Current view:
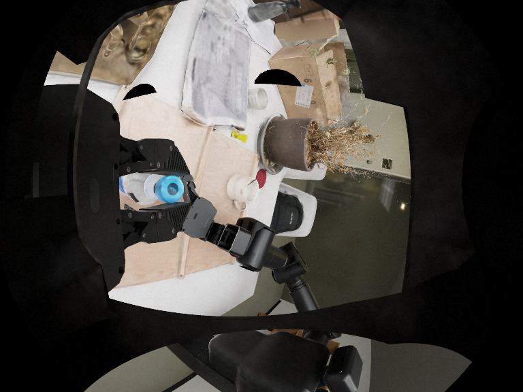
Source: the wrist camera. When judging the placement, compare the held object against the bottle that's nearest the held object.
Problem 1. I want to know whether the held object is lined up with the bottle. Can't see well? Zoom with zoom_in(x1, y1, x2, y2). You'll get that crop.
zoom_in(110, 150, 210, 250)
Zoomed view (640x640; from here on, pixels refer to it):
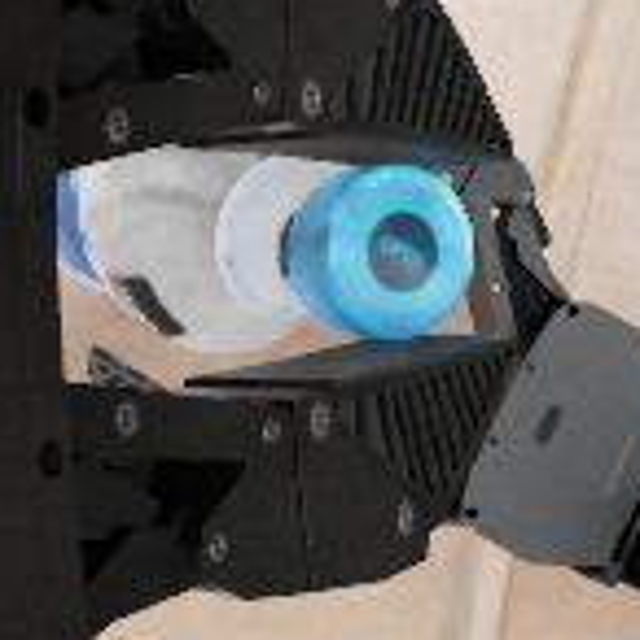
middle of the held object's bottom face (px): (363,252)
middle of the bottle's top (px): (326,249)
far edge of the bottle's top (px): (376,267)
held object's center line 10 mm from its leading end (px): (386,252)
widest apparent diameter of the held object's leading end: 169 px
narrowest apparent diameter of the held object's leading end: 148 px
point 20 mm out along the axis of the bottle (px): (378,269)
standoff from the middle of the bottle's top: 13.8 mm
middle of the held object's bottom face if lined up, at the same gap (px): (361,262)
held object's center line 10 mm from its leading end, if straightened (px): (391,262)
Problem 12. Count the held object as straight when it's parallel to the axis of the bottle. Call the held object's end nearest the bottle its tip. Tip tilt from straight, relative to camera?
10° away from the camera.
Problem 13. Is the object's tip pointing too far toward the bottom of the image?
Yes
